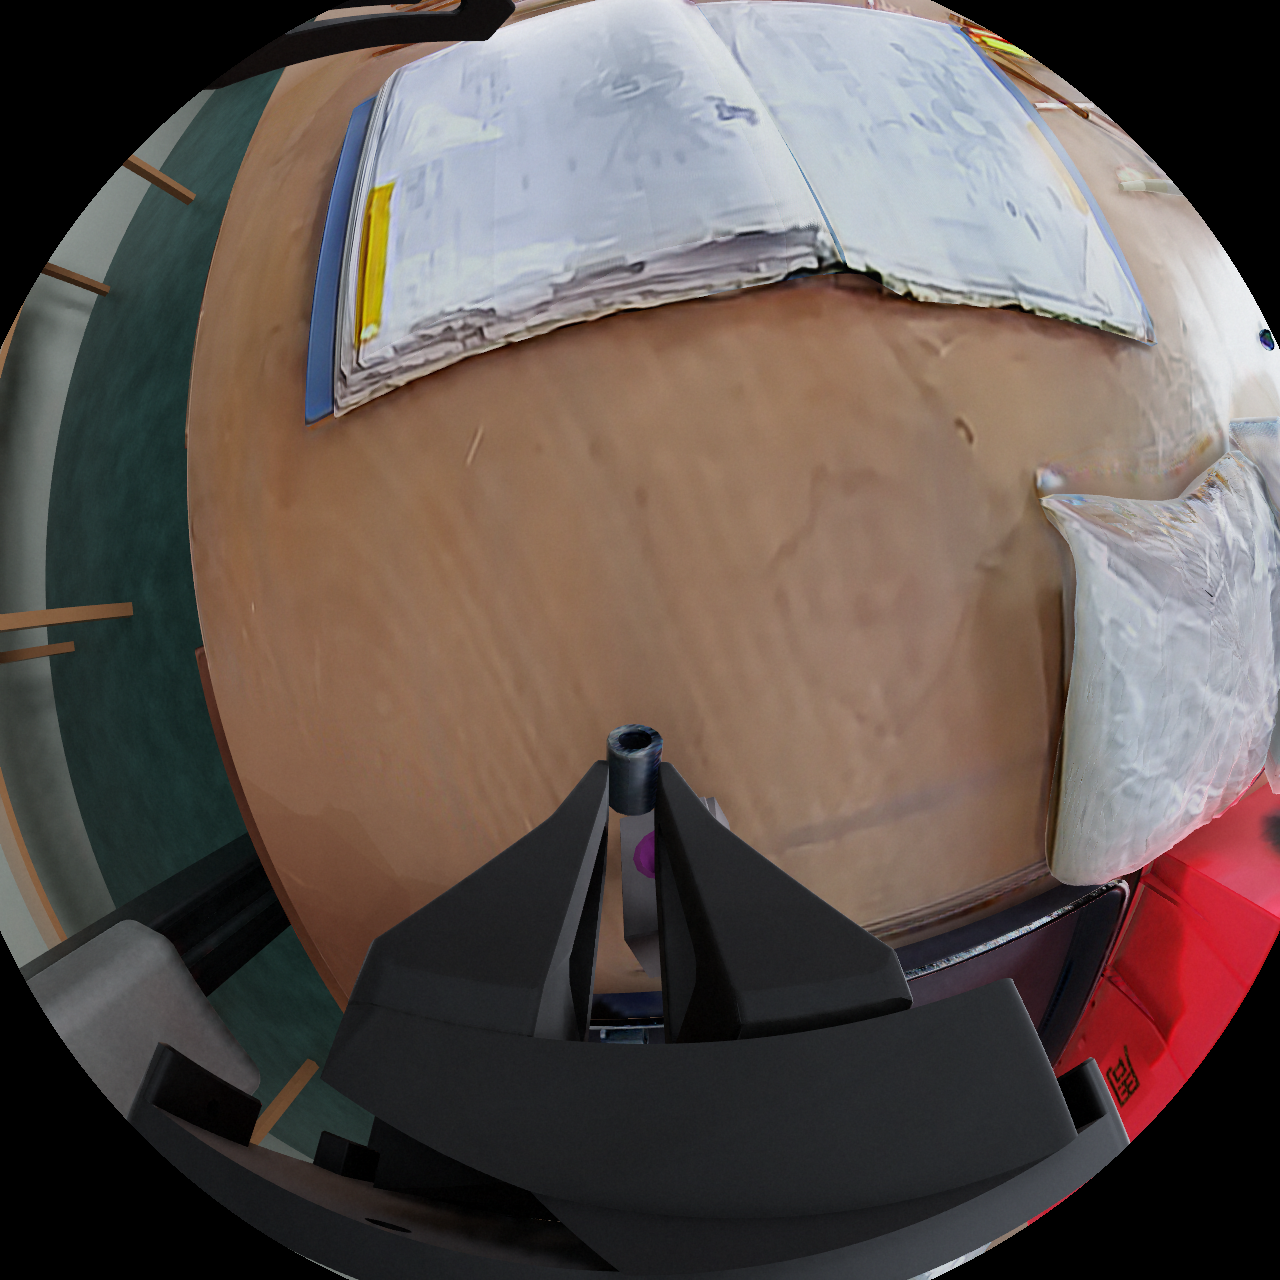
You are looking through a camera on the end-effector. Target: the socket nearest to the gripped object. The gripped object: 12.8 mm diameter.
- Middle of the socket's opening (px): (668, 850)
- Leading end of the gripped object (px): (632, 799)
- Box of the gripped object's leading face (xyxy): [606, 782, 658, 816]
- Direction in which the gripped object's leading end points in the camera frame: [-0.04, 0.91, 0.41]
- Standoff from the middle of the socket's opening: 20 mm
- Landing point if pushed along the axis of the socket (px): (654, 851)

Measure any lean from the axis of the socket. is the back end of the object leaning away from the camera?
no

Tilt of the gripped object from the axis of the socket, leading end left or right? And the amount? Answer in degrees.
Left, 18°

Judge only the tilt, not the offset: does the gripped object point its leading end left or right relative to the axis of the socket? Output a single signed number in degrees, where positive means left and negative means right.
18

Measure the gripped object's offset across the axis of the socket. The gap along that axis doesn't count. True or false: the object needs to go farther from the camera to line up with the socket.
False

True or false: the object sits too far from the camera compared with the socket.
True
